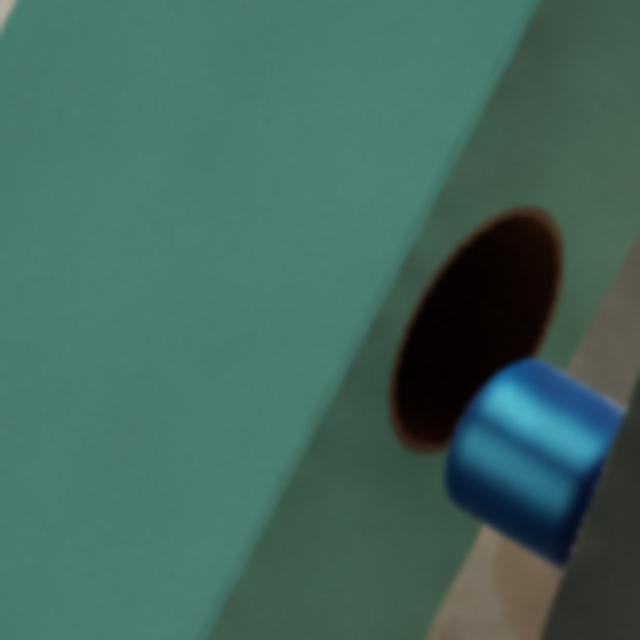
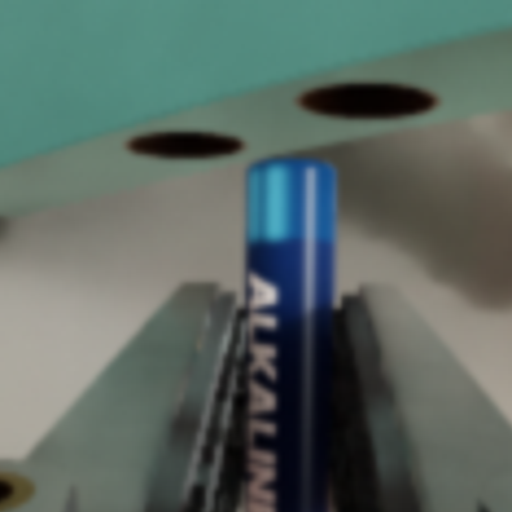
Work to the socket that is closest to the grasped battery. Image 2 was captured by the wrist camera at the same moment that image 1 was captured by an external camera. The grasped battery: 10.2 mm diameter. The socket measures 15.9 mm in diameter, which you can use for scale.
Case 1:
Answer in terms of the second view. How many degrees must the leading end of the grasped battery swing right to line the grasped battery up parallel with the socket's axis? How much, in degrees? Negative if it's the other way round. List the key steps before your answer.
Leading end at (291, 165)
30 mm back along its center line: (288, 428)
If it were straight, that would be at (290, 428)
The difference has a component of 2.2 px left
At about 8.8 px/mm, that's 2.2 / 8.8 = 0.2 mm
Its rear end leans asin(0.2 / 30) = 0° that way
Answer: 0
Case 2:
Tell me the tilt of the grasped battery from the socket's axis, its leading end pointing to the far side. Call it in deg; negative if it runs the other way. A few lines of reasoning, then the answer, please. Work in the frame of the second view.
If it were straight, the grasped battery would be seen about 78° from end-on
It's seen about 79° from end-on
Its rear end leans 79 - 78 = 1° to the far side, so its leading end points to the near side
Answer: -1
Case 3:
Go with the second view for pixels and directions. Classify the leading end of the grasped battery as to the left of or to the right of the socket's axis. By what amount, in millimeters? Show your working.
Leading end at (291, 165), socket at (367, 101)
Gap along the axis ≈ 8.4 mm
Pushed straight in, it lands at (292, 94)
Its miss has a component of 75.6 px left
Scale that way ≈ 8.61 px/mm
Offset = 75.6 / 8.61 = 8.8 mm
Answer: left, 8.8 mm
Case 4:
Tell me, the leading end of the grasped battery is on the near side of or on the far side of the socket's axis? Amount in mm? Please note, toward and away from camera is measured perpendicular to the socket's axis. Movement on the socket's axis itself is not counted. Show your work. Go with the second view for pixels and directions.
The second view: leading end at (291, 165), socket at (367, 101)
The first view: leading end at (492, 429), socket at (477, 331)
Let g be the gap along the axis, d the offset away from the second view's camera, and s the offset to the right in the second view
s ≈ -8.8 mm
In the second view it looks 7.3 mm out along the axis: 0.97 g + 0.26 d + 0.01 s = 7.3
In the first view it looks 4.8 mm across the axis (down is positive): 0.64 d - 0.77 s = 4.8
Solving: g = 8.4 mm, d = -3.1 mm
Answer: near side, 3.1 mm
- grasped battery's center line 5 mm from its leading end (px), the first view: (556, 468)
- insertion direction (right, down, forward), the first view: [-0.81, -0.46, 0.36]
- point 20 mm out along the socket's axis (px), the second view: (367, 269)
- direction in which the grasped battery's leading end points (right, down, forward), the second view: [0.01, -0.99, -0.12]
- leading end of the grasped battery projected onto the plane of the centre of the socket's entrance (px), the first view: (385, 368)
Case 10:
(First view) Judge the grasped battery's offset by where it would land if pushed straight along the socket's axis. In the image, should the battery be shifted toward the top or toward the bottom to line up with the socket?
Toward the top
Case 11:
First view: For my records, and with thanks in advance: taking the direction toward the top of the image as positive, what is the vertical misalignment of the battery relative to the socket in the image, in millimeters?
-4.8 mm
